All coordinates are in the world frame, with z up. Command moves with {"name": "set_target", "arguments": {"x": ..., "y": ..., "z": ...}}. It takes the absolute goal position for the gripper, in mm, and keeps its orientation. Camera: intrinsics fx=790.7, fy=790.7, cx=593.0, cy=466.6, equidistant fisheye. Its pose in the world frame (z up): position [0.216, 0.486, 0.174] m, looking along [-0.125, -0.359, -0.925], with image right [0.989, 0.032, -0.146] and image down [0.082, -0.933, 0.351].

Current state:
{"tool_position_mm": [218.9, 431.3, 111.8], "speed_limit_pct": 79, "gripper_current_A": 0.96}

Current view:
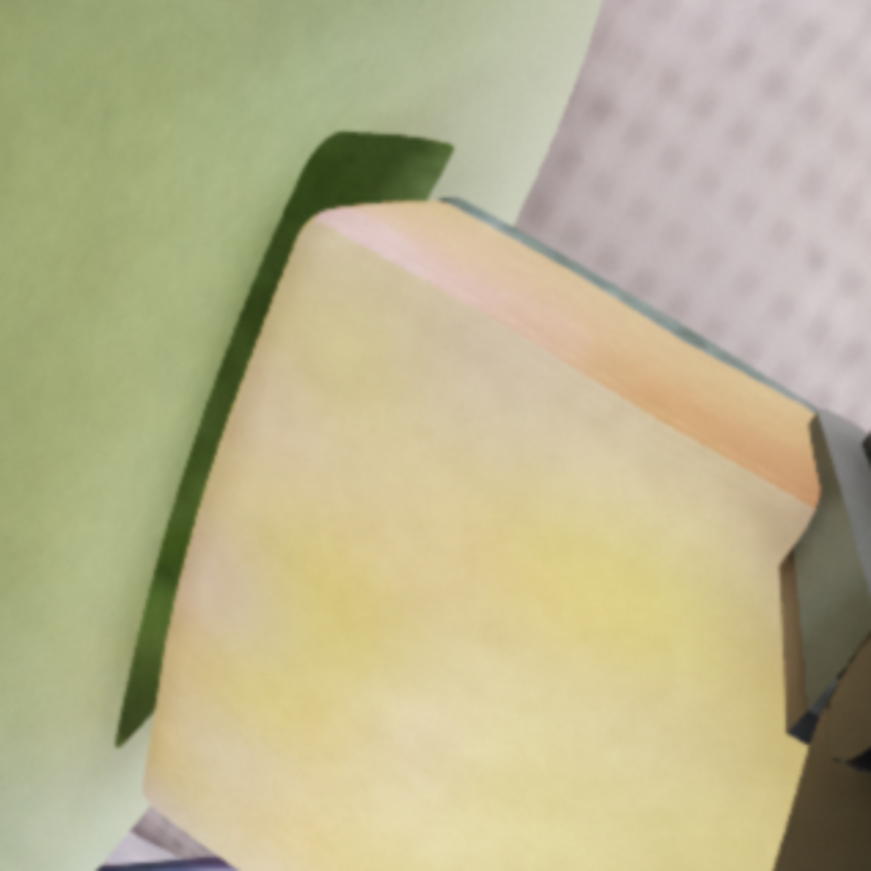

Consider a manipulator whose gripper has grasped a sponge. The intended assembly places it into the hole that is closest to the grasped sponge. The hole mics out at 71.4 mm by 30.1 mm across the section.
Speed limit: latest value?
79%
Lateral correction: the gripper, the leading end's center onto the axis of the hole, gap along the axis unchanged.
{"name": "set_target", "arguments": {"x": 220.6, "y": 434.4, "z": 109.5}}
